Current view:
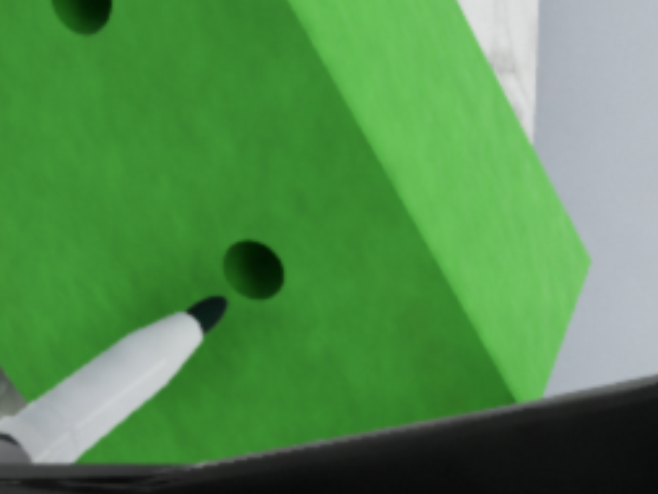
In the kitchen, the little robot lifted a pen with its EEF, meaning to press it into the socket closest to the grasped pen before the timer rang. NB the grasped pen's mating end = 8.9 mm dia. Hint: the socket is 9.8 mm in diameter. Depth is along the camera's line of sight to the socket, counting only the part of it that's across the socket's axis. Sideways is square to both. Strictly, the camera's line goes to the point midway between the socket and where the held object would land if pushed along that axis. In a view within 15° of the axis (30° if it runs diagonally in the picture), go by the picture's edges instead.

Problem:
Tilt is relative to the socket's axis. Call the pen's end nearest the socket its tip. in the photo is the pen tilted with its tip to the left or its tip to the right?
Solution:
right
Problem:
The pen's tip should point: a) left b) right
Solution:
a
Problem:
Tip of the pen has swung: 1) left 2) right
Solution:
2
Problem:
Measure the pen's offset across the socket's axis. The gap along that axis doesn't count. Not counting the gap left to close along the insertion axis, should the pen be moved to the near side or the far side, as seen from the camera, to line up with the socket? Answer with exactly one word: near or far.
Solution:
near
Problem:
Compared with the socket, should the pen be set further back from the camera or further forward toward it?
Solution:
Further forward
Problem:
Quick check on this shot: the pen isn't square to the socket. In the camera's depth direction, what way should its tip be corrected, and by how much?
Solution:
Away from the camera, 9°
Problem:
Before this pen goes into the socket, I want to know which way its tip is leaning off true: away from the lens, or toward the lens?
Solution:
Toward the lens
